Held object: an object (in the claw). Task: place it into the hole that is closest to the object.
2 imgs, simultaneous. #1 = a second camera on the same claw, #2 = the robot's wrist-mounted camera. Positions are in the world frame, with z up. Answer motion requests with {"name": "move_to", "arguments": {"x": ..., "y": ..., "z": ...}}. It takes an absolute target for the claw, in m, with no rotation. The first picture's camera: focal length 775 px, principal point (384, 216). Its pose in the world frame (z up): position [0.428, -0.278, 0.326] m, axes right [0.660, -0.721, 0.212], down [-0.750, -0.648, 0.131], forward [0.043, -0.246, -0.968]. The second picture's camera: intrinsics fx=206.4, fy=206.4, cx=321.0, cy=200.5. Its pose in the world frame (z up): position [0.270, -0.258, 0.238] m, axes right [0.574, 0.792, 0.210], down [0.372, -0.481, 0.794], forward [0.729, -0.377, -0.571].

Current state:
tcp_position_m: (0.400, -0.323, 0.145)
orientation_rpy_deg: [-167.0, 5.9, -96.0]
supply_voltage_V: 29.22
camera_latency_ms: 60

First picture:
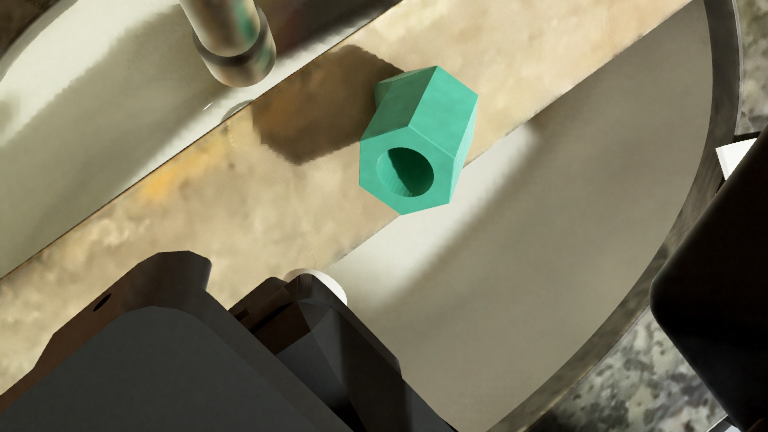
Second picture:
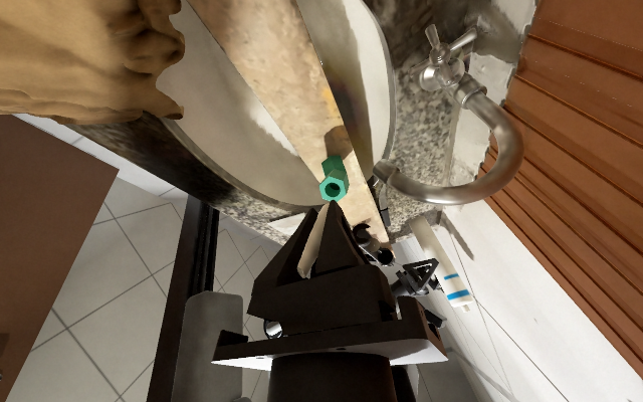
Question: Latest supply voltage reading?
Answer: 29.22 V
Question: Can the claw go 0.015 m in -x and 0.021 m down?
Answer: {"name": "move_to", "arguments": {"x": 0.385, "y": -0.323, "z": 0.124}}
